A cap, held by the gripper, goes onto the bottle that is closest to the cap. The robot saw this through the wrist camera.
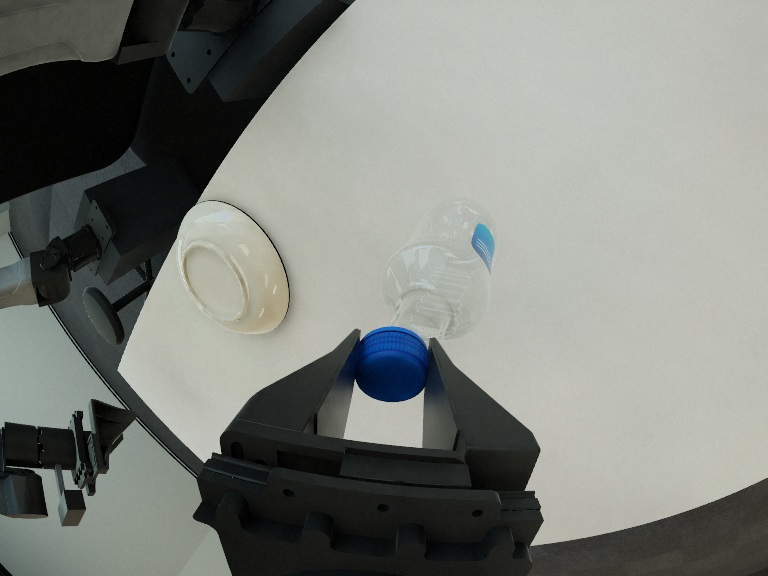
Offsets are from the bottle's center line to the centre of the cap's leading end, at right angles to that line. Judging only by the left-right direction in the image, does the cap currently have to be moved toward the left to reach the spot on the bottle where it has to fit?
No

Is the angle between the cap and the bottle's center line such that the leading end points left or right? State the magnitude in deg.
16° left

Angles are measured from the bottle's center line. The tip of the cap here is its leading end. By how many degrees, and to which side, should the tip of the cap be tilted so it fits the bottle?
16° to the right
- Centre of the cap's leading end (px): (392, 354)
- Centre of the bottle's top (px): (415, 333)
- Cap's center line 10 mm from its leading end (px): (391, 369)
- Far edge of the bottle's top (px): (406, 351)
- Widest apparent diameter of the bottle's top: 54 px
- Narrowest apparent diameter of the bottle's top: 41 px
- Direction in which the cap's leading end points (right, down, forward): [0.06, -0.52, 0.85]
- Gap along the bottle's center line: 18.0 mm
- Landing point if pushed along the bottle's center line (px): (404, 331)
